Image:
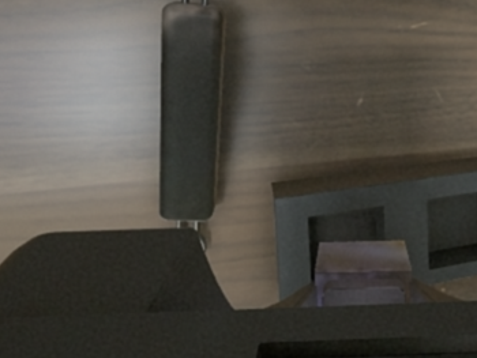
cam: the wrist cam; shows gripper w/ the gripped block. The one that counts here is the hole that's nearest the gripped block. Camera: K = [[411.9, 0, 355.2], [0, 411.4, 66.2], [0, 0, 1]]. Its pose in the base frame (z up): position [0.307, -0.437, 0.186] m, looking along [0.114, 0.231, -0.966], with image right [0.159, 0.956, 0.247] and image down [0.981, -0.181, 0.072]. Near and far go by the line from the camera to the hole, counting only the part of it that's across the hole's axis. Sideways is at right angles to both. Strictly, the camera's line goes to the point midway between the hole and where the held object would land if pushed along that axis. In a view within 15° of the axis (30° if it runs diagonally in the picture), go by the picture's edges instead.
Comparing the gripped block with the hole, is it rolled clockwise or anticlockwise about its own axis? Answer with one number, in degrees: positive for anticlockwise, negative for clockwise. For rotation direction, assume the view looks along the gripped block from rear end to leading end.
-1

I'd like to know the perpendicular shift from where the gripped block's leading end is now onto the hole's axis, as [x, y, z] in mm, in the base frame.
[-0.3, 0.1, 0.0]

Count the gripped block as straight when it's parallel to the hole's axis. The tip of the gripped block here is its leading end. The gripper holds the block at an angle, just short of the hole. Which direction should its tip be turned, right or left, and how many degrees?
Left, 13 degrees

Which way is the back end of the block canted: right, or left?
It's canted left.

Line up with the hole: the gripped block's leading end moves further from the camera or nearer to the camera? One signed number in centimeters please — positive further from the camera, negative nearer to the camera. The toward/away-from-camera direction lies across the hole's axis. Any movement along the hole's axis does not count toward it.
0.0

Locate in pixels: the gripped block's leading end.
[362, 281]

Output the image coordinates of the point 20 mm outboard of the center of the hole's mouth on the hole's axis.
[360, 274]

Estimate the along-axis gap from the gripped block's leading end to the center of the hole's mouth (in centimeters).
2.4 cm

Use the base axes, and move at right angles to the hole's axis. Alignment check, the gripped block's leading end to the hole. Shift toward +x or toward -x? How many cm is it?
0.0 cm

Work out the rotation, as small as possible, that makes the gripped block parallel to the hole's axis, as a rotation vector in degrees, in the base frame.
[-14, 1, 0]

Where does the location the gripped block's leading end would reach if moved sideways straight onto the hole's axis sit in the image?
[362, 280]

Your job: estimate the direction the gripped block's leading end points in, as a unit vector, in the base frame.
[0.02, 0.24, -0.97]

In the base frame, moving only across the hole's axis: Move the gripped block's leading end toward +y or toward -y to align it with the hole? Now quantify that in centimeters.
0.0 cm

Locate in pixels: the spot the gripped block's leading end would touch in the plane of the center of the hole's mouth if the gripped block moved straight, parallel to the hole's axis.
[348, 249]

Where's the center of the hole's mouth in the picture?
[348, 248]

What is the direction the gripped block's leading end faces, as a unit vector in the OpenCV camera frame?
[-0.01, -0.10, 1.00]
